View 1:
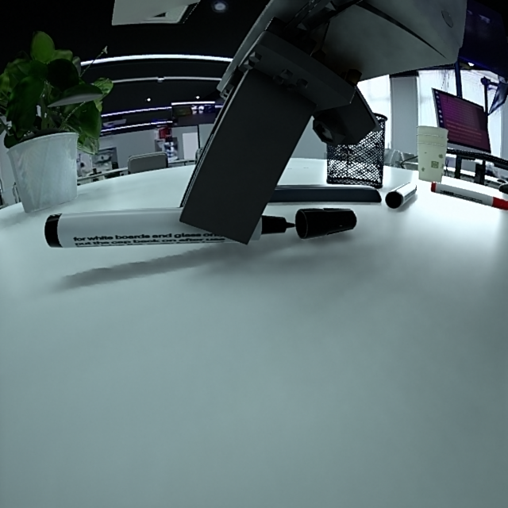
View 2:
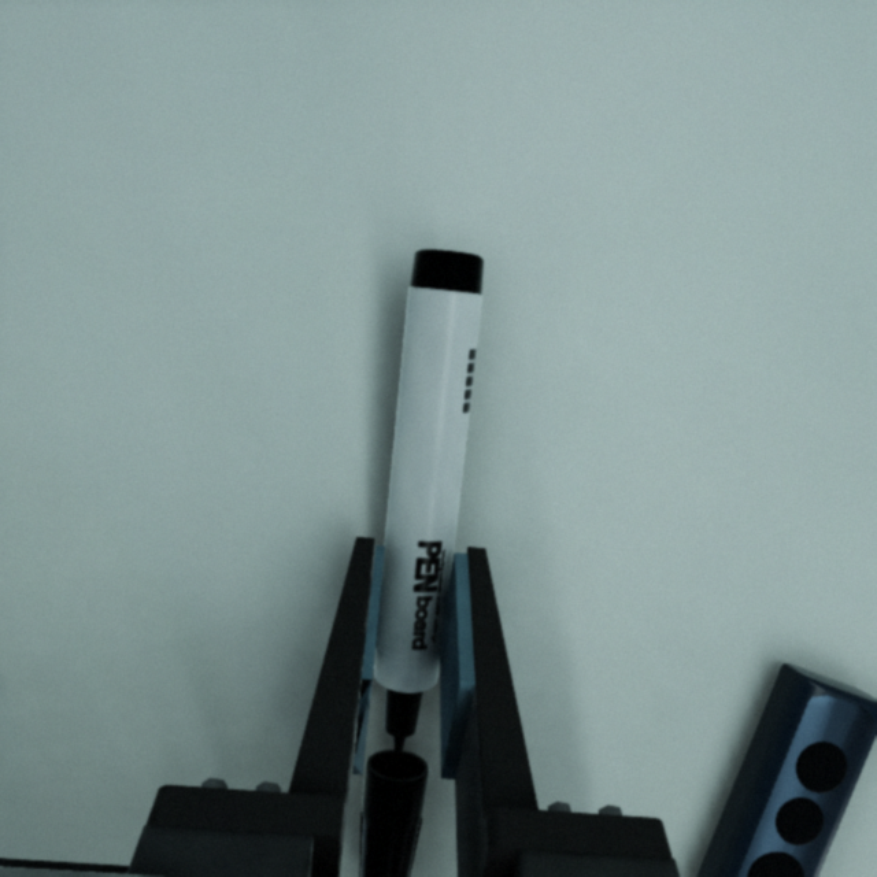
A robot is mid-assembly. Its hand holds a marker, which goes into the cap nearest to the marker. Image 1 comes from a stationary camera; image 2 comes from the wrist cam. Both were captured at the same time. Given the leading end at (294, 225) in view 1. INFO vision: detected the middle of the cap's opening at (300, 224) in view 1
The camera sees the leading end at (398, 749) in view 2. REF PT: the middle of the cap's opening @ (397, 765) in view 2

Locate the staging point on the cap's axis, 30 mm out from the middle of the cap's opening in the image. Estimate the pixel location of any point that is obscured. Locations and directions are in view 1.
(243, 230)

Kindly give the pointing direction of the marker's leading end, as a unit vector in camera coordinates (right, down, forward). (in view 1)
[0.96, -0.03, 0.29]

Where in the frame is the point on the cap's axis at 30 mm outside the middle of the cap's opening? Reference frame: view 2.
(411, 647)

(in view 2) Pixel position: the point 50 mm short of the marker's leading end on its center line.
(417, 559)

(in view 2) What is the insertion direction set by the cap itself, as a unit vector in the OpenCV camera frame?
[-0.12, 0.99, 0.06]

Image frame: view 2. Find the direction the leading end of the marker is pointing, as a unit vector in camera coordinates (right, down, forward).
[-0.10, 0.98, 0.18]

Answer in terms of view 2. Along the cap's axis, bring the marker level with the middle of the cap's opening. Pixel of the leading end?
(396, 764)

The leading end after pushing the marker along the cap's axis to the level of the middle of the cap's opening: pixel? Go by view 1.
(301, 224)

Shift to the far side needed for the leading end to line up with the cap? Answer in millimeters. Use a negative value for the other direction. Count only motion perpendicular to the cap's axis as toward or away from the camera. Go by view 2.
0

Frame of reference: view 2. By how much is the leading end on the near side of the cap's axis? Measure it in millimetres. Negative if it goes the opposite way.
0

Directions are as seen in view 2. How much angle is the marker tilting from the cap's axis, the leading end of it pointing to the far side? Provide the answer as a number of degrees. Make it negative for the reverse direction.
+7

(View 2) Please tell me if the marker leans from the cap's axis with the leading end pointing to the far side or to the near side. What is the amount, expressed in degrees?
Far side, 7°

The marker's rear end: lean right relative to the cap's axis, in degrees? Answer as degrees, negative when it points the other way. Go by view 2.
-1

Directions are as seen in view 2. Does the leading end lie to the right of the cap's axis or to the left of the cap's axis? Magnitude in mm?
0 mm

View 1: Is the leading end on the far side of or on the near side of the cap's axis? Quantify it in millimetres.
0 mm

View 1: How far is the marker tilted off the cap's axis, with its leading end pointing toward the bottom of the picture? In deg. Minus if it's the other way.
+6
